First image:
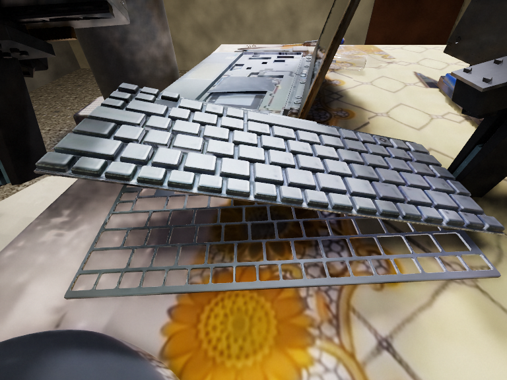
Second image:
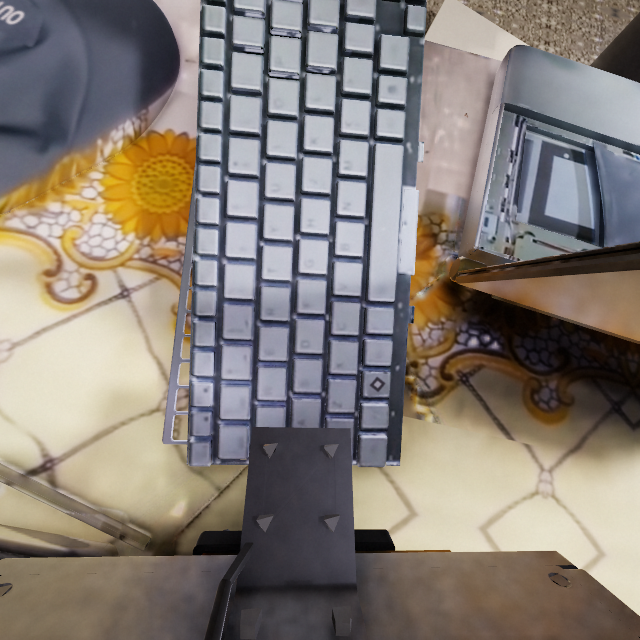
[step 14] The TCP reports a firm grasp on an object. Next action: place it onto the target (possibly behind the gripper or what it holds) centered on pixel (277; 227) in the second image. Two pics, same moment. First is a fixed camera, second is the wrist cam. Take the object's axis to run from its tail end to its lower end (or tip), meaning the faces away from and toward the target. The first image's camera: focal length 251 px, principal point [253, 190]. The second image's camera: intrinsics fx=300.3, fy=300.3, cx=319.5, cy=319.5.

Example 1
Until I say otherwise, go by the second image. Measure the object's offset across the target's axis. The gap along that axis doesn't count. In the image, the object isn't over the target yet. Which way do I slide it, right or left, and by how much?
Left, 18.1 mm
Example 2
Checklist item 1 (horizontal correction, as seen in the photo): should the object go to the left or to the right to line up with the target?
Left
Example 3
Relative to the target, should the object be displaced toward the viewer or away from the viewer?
Away from the viewer
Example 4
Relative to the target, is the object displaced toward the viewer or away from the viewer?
Toward the viewer
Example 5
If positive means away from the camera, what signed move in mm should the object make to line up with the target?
+13.0 mm
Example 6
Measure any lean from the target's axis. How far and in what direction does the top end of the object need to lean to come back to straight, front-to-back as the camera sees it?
14.0° away from the camera
